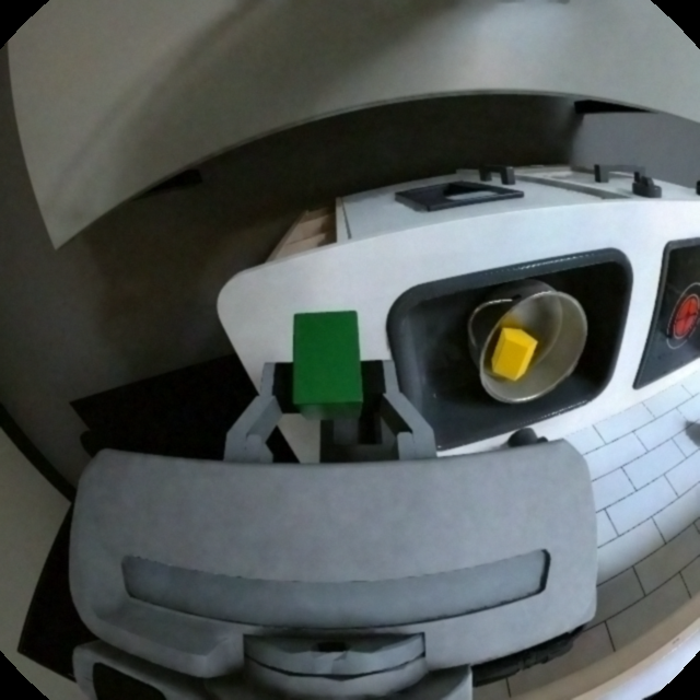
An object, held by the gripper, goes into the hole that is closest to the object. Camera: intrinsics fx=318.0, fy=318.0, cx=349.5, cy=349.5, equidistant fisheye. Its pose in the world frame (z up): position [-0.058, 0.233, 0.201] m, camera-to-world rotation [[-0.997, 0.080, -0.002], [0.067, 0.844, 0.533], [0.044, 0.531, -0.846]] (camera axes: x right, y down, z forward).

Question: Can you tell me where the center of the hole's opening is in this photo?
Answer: (357, 413)
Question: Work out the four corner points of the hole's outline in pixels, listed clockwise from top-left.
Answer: (333, 385), (377, 385), (382, 444), (334, 444)
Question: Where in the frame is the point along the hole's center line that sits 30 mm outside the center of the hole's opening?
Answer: (362, 388)
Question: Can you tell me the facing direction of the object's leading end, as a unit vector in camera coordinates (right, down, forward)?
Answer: [0.00, 0.37, 0.93]
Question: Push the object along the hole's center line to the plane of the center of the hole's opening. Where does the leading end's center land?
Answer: (329, 415)
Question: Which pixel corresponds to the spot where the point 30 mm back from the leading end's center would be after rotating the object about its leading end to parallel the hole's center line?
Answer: (333, 343)
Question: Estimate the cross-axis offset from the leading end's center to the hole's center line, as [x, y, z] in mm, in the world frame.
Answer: [-16.2, 1.5, -1.6]
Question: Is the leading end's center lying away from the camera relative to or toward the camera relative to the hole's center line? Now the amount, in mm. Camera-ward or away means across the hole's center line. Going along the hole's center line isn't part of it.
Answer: Toward, 4 mm
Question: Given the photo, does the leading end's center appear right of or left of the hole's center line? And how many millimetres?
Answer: Left, 16 mm
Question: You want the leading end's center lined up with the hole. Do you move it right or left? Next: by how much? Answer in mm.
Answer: Right, 16 mm
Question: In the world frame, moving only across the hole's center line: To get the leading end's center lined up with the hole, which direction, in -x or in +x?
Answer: -x
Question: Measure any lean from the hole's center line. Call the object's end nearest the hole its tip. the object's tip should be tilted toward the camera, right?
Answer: yes
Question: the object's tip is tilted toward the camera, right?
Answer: no
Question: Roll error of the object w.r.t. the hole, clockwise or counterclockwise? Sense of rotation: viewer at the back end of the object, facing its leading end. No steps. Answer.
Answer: Counterclockwise
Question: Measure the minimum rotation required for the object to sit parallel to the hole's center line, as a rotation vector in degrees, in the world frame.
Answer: [15, -4, -4]
